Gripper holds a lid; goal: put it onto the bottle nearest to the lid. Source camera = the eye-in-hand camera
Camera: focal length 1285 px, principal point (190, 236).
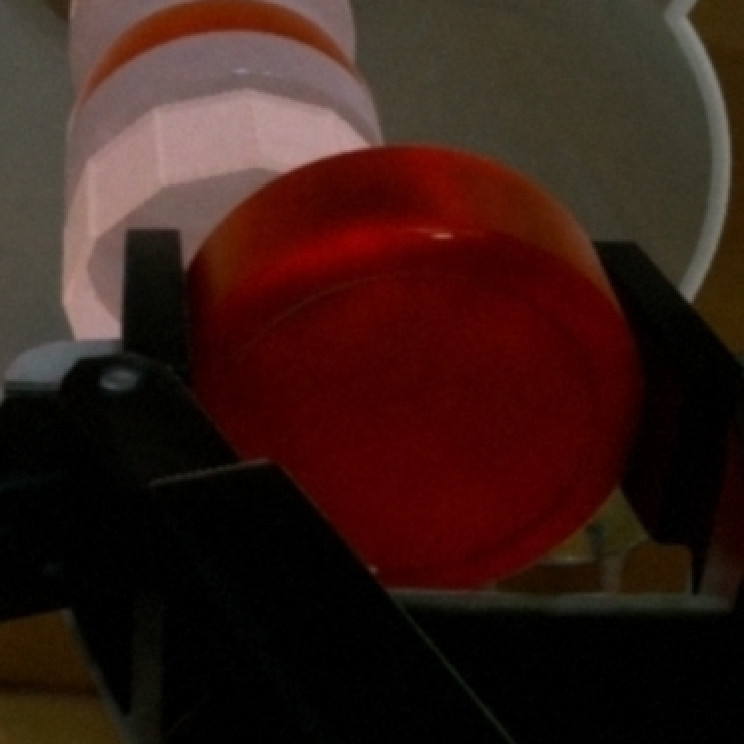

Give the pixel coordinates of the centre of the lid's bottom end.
(386, 337)
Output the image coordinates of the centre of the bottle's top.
(241, 303)
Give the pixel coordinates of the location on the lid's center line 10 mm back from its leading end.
(396, 384)
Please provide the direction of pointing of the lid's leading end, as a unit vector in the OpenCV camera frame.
[0.01, -0.50, 0.86]
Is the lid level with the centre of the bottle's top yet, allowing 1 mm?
No
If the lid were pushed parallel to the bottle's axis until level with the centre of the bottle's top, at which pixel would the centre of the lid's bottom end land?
(369, 268)
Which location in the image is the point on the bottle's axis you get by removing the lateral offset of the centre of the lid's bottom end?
(251, 372)
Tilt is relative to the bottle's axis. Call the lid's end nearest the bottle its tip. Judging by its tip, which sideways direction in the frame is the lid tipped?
Right
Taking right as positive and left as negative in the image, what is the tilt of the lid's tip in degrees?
2°
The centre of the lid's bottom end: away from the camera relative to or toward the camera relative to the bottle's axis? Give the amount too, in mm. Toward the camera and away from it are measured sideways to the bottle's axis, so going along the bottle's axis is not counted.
Toward, 1.9 mm
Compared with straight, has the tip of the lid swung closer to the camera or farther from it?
farther
